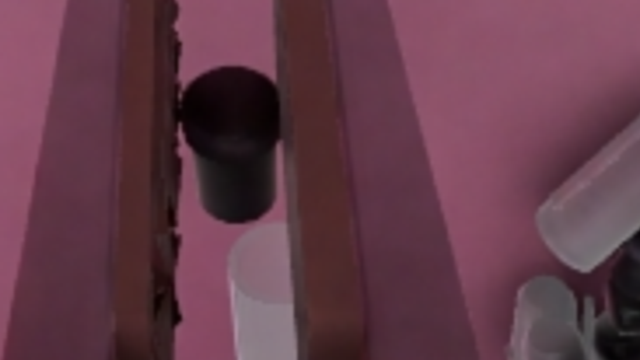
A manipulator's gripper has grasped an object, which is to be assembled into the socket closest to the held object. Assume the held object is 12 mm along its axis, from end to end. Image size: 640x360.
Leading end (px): (237, 191)
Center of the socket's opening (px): (280, 262)
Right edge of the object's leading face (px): (278, 188)
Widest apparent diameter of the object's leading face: 81 px
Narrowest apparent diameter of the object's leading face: 64 px
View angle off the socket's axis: 41 deg
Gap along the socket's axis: 9.1 mm
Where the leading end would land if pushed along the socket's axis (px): (244, 262)
